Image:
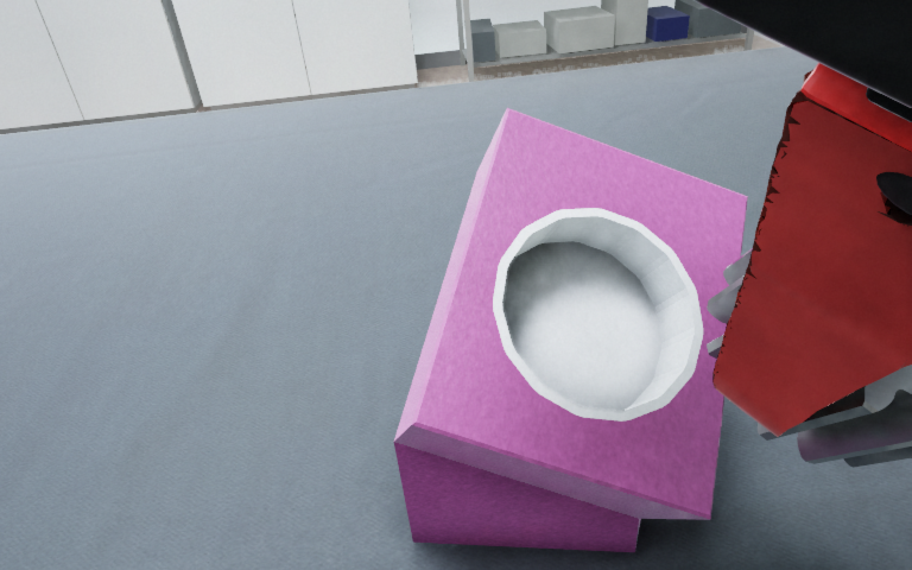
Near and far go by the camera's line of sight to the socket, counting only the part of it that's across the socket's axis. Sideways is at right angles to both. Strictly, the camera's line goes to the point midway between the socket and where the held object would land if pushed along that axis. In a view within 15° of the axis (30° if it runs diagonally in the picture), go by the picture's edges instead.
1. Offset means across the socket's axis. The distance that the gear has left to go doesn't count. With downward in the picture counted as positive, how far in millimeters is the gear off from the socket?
+26 mm

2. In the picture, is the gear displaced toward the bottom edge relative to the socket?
Yes

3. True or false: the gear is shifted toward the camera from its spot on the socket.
False

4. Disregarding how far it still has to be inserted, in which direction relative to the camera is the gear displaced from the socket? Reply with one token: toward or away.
away

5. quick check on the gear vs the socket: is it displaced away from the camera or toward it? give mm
away from the camera, 19 mm

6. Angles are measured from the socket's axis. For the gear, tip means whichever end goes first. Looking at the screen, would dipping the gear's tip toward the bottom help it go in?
No

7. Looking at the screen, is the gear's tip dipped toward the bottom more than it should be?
Yes
